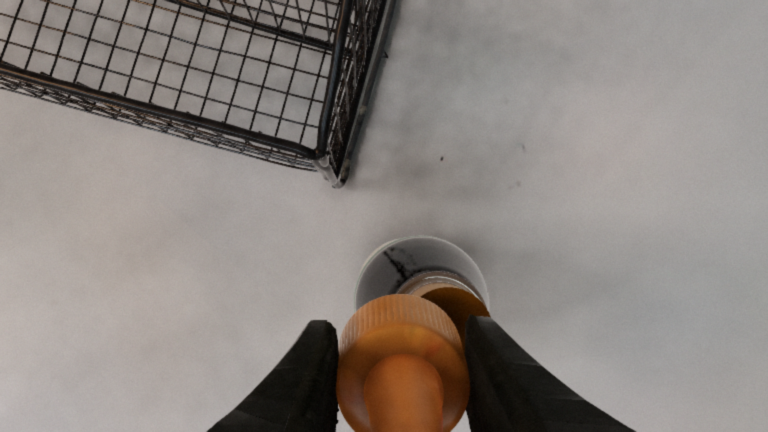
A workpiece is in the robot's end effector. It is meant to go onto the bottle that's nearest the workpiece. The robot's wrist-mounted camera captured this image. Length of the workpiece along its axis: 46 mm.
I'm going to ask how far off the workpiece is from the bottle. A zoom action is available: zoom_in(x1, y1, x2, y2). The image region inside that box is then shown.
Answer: zoom_in(190, 132, 490, 432)
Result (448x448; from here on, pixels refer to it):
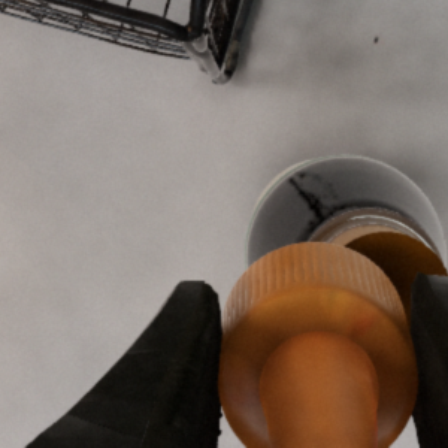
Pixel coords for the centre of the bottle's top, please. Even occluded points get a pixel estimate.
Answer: (385, 300)
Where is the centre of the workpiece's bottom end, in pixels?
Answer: (313, 328)
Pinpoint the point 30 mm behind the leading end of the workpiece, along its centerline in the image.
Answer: (322, 423)
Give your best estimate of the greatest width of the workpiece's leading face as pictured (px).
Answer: 183 px
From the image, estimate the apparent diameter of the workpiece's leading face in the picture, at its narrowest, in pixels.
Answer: 173 px
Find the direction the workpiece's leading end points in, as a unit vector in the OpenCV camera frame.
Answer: [-0.01, -0.14, 0.99]
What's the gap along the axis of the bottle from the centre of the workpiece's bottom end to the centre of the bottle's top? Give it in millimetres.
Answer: Hard to tell when looking along the axis: roughly 0 to 11 mm. A look from the side would help.
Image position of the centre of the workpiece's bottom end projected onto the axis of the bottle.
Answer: (394, 309)
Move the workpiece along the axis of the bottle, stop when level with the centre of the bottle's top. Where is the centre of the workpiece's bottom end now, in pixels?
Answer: (310, 318)
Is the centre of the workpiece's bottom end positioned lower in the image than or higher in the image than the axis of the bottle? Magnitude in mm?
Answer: Lower, 3.2 mm
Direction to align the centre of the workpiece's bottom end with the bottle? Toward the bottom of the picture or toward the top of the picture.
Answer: Up
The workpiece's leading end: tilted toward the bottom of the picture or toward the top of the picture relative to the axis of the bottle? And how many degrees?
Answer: Up, 11°
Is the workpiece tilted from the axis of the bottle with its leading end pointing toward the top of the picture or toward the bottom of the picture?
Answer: Up
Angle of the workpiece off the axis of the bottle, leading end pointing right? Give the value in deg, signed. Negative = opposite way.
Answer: 1
